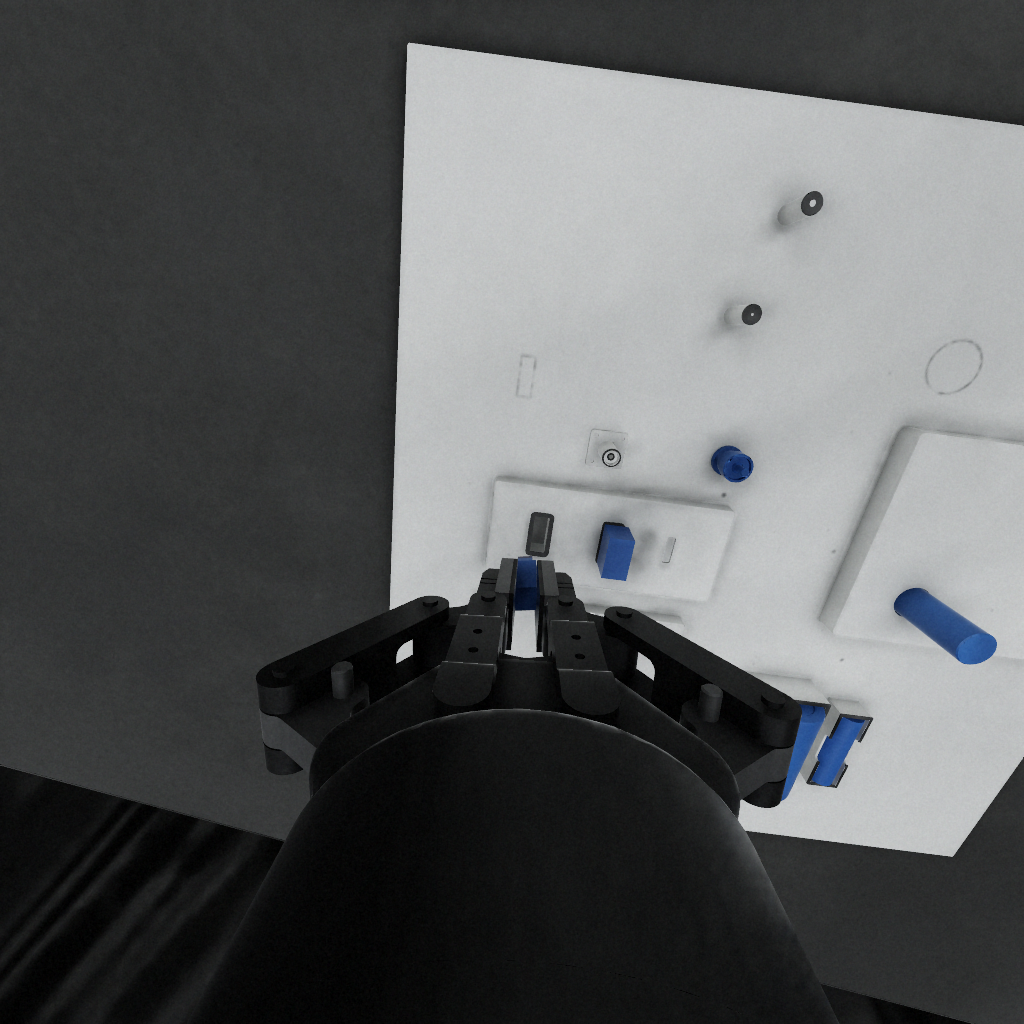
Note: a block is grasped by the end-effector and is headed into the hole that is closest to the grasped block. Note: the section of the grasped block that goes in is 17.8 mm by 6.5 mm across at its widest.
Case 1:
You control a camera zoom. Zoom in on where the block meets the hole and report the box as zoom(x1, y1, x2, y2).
zoom(420, 490, 590, 660)
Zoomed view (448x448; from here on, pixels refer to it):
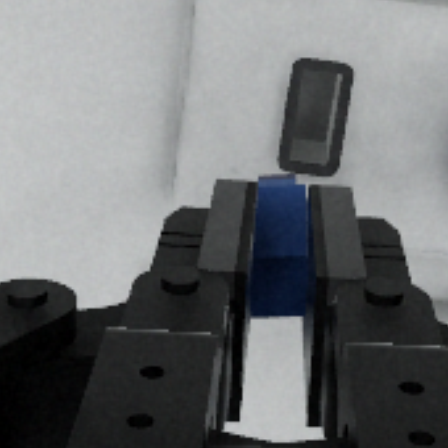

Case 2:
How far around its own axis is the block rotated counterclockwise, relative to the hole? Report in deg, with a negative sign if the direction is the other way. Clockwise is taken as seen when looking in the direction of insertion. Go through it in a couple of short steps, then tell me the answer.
Across its leading end, its midline runs from [260, 225] to [298, 223]
Matched to the hole, that would run from [261, 222] to [298, 227]
So it's rolled about 11° counterclockwise
So: 11

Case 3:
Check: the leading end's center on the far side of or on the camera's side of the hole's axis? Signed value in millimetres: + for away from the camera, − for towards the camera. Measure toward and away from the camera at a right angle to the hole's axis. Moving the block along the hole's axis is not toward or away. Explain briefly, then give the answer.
Leading end at [279, 224], hole at [315, 118]
Gap along the axis ≈ 27.4 mm
Pushed straight in, it lands at [281, 154]
Its miss has a component of 35.7 px away from the camera
Scale that way ≈ 4.81 px/mm
Offset = 35.7 / 4.81 = 7.4 mm
So: 7.4

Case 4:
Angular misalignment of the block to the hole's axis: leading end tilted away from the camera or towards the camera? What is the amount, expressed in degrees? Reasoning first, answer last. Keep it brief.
If it were straight, the block would be seen about 29° from end-on
It's seen about 20° from end-on
Its back end leans 29 - 20 = 9° towards the camera, so its leading end points away from the camera
So: away, 9°

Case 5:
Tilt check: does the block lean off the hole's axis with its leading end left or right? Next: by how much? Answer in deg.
left, 1°
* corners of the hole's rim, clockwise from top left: [302, 68], [343, 73], [327, 167], [288, 161]
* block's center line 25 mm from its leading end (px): [278, 283]
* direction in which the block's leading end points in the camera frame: [0.03, -0.22, 0.98]
